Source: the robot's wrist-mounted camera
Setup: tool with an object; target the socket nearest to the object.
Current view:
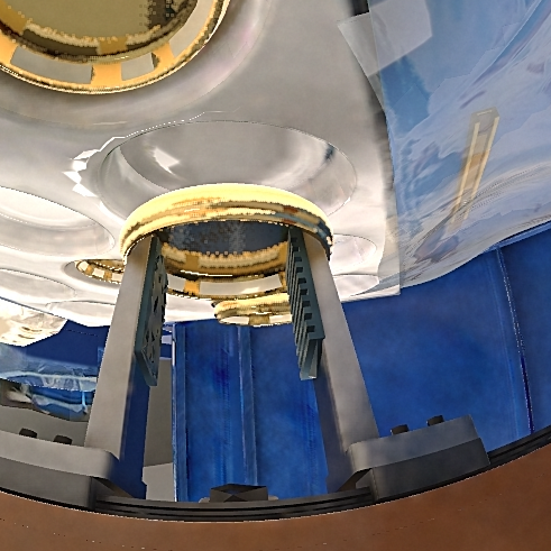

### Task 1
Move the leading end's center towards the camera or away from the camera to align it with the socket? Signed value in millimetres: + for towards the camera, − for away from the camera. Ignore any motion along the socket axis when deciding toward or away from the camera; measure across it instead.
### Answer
+4.0
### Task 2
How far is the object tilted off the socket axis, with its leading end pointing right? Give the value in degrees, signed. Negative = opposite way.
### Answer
0
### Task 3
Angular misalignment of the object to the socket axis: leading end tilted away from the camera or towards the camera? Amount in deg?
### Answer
8° away
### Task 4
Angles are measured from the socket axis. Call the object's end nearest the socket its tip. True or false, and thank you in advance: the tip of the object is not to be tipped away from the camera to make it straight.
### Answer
True
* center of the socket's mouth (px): (227, 198)
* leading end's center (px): (226, 237)
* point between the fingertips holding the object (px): (226, 257)
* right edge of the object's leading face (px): (326, 232)
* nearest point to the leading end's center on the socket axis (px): (228, 233)
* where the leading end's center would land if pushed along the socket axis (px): (225, 203)
